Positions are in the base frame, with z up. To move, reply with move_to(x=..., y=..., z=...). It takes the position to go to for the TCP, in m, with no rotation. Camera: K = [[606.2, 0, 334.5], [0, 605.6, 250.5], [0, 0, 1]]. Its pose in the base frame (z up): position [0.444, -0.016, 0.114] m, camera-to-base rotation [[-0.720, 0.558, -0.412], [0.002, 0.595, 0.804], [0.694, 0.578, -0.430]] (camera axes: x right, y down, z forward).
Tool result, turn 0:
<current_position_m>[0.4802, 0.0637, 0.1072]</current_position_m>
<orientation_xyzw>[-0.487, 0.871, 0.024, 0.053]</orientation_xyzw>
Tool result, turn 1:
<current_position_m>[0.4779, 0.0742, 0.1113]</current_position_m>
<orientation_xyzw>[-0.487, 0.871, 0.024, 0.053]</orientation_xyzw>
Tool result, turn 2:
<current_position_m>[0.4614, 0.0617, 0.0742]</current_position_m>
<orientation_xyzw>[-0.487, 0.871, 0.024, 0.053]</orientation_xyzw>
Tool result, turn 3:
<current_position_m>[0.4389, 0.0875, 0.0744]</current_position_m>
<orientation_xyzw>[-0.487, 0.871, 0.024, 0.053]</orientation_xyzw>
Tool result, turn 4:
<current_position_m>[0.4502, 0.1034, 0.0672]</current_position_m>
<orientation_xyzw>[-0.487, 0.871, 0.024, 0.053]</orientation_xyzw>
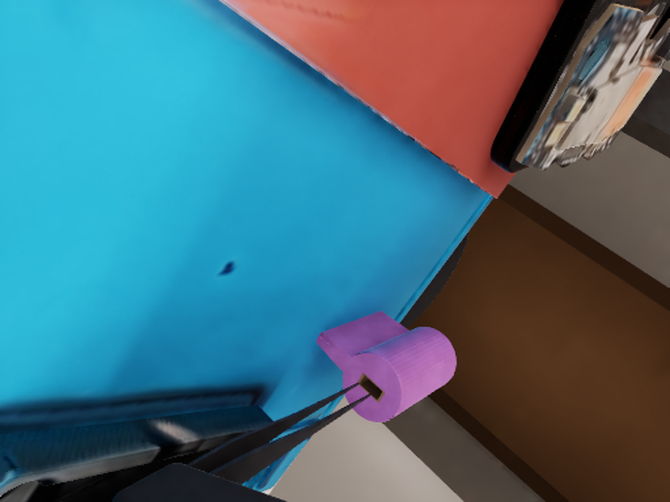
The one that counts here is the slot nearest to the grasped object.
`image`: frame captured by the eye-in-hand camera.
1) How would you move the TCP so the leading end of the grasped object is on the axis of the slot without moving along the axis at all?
move_to(x=0.4506, y=0.1040, z=0.0674)

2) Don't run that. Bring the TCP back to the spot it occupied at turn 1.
move_to(x=0.4779, y=0.0742, z=0.1113)
